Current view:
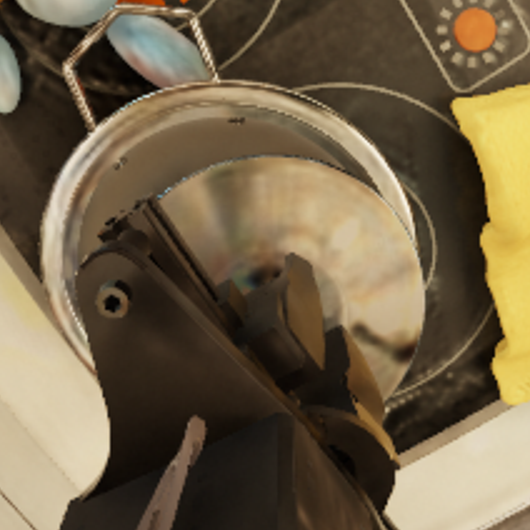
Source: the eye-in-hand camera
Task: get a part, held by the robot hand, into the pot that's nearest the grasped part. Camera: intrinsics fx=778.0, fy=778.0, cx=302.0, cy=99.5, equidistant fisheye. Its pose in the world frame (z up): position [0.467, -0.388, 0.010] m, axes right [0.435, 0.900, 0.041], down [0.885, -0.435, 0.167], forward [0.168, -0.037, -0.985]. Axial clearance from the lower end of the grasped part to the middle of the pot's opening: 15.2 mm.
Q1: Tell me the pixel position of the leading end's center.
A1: (269, 318)
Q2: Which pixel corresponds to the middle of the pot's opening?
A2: (227, 273)
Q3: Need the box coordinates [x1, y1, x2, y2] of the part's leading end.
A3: [100, 153, 424, 462]
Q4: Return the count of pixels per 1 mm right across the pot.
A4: 3.8
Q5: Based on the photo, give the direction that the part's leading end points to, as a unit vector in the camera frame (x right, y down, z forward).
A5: [-0.23, -0.06, 0.97]
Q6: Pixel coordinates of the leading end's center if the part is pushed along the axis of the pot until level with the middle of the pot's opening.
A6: (269, 293)
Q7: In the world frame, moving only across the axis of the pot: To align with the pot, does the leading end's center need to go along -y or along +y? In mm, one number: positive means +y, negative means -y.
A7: -7.3
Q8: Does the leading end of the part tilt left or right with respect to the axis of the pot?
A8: Left
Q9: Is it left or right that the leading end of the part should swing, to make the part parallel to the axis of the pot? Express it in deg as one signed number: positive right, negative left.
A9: 11
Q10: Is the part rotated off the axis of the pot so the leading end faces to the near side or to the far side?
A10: Far side
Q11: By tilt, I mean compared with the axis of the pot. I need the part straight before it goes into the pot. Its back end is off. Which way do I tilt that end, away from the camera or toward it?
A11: Away from the camera.
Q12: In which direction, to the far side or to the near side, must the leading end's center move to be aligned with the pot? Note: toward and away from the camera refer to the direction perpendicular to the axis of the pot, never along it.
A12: Near side
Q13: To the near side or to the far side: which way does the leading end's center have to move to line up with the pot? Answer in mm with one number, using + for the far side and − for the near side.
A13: -5.1
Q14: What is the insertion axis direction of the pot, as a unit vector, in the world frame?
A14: [0.00, 0.00, -1.00]
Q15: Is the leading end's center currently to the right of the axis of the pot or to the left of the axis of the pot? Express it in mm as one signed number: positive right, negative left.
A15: 11.4
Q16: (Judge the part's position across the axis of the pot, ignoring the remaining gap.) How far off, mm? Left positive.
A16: -11.4 mm
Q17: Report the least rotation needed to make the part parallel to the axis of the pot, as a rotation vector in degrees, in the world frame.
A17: [13, 0, 0]
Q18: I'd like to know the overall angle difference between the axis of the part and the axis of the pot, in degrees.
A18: 13°
